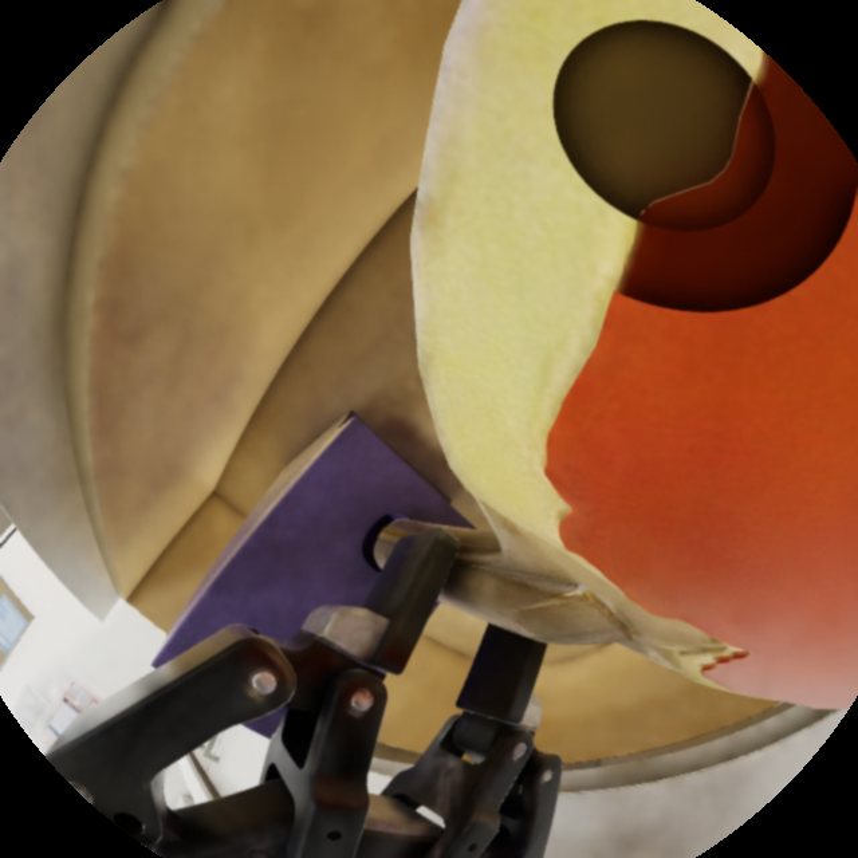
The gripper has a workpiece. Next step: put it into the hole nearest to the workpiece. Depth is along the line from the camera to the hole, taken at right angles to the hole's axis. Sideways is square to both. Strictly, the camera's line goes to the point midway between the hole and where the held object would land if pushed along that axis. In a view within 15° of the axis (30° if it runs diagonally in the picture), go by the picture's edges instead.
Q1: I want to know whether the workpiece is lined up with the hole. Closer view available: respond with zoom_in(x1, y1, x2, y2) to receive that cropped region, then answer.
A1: zoom_in(240, 370, 660, 790)
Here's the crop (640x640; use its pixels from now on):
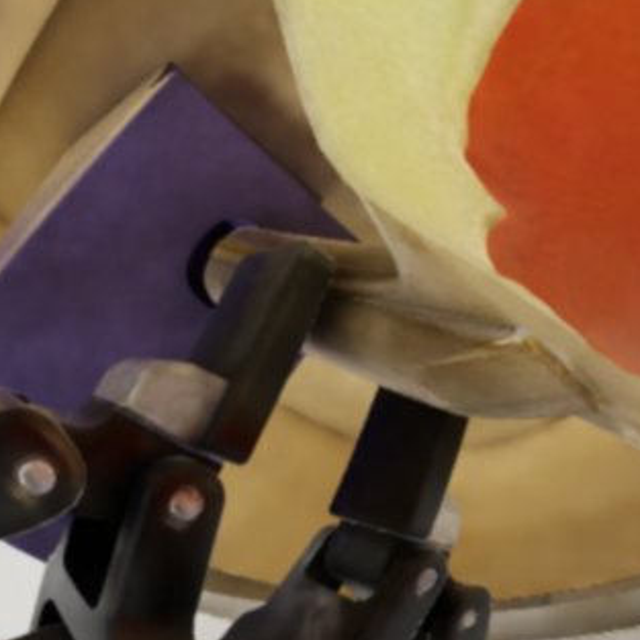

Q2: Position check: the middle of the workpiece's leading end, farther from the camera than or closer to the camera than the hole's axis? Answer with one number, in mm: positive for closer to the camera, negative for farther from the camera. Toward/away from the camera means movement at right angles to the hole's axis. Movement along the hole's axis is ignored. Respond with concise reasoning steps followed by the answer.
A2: Leading end at (258, 282), hole at (244, 276)
Gap along the axis ≈ 13.8 mm
Pushed straight in, it lands at (240, 274)
Its miss has a component of 5.1 px closer to the camera
Scale that way ≈ 2.98 px/mm
Offset = 5.1 / 2.98 = 1.7 mm
Final answer: 1.7

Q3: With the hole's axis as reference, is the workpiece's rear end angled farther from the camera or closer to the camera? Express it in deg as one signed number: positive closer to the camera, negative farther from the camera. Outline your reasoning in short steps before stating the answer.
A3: Leading end at (258, 282)
50 mm back along its center line: (360, 314)
If it were straight, that would be at (357, 320)
The difference has a component of 0.4 px farther from the camera
At about 3.92 px/mm, that's 0.4 / 3.92 = 0.1 mm
Its rear end leans asin(0.1 / 50) = 0° that way
Final answer: 0

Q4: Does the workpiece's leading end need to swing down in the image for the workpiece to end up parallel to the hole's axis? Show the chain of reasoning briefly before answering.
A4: Leading end at (258, 282)
50 mm back along its center line: (360, 314)
If it were straight, that would be at (357, 320)
The difference has a component of 7.4 px up in the image
At about 4.87 px/mm, that's 7.4 / 4.87 = 1.5 mm
Its rear end leans asin(1.5 / 50) = 2° that way, so its leading end points down in the image
Final answer: no

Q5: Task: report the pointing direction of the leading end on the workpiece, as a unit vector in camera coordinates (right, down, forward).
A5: [-0.46, 0.18, 0.87]

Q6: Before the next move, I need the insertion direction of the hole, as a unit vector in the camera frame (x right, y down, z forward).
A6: [-0.45, 0.16, 0.88]

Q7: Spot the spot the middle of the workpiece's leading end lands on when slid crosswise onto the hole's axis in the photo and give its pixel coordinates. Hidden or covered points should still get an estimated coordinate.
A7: (263, 283)

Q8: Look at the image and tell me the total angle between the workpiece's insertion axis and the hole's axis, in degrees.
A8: 2

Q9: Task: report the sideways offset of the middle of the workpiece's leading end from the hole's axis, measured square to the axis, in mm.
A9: 1.7
